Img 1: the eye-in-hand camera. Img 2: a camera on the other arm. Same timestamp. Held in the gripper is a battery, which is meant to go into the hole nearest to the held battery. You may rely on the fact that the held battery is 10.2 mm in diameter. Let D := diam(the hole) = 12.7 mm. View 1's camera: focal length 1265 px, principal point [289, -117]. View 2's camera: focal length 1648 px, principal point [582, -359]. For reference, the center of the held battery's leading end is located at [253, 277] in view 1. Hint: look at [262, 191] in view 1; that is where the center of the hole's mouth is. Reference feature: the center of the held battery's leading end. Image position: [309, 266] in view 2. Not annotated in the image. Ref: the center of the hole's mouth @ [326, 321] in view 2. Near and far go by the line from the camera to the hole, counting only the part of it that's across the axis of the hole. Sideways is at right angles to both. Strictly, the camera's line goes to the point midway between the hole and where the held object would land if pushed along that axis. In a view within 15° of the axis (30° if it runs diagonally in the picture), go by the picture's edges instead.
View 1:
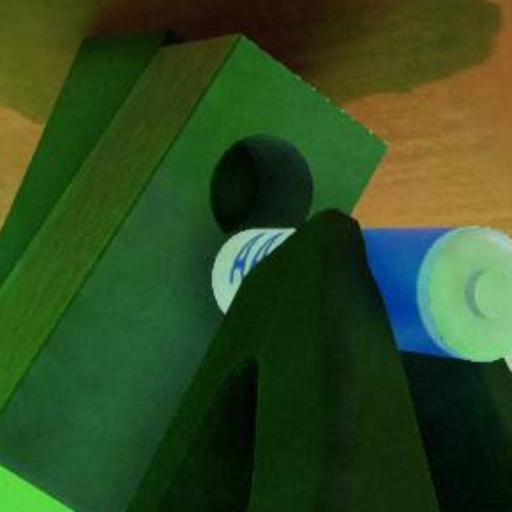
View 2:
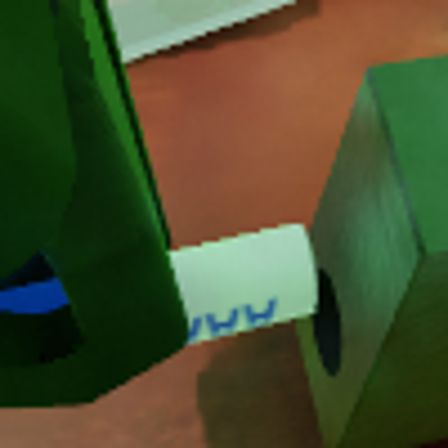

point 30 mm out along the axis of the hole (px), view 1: [385, 207]
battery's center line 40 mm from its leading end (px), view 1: [455, 291]
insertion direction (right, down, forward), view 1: [-0.40, 0.17, 0.90]
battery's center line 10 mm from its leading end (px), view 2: [225, 286]
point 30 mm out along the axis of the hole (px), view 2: [73, 375]
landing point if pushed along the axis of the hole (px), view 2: [333, 261]
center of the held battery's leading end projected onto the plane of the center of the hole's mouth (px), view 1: [243, 274]
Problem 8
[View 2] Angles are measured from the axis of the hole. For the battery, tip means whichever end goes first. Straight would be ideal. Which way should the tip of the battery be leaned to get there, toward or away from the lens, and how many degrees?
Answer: Away from the lens, 5°
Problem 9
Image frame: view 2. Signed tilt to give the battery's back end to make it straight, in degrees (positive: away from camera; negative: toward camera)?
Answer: -5°
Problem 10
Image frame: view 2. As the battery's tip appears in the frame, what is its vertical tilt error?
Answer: Tip tilted up
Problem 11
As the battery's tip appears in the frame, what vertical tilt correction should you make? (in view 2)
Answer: Tip tilted down
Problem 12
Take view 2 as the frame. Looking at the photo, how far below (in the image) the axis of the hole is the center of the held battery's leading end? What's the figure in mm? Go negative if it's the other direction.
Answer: -6.5
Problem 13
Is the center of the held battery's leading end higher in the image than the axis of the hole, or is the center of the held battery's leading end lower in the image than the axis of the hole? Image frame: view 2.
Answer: higher
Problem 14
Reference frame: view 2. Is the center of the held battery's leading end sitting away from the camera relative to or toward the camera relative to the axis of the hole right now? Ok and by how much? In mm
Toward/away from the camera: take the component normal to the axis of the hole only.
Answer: toward, 6.7 mm
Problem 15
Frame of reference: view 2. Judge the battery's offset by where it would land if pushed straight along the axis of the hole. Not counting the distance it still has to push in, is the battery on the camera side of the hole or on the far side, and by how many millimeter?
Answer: On the camera side, 6.7 mm.
